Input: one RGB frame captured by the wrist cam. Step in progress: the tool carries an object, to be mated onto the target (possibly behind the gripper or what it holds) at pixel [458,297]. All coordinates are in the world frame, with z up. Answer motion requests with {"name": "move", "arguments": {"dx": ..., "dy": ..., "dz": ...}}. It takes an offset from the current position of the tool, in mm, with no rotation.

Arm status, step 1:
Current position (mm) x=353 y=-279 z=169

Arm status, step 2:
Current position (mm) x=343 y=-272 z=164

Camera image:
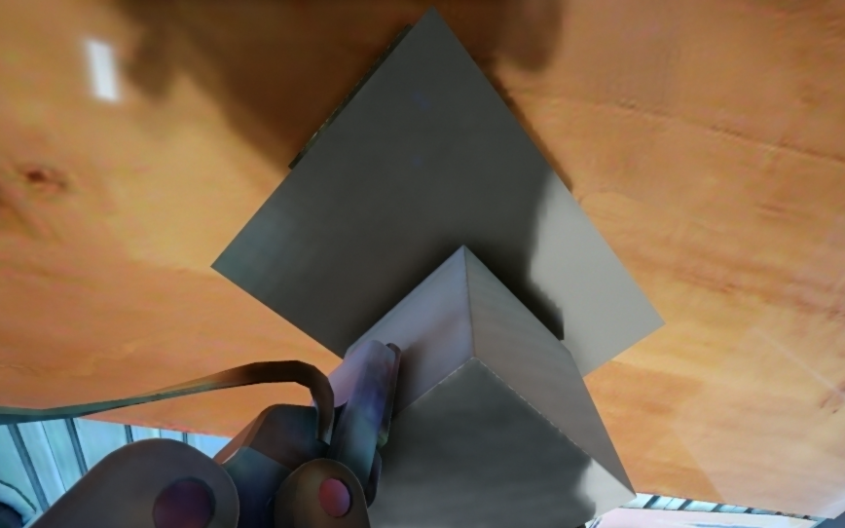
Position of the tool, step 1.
x=353 y=-279 z=169
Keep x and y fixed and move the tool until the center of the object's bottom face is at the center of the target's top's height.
{"name": "move", "arguments": {"dx": 0, "dy": 0, "dz": -5}}
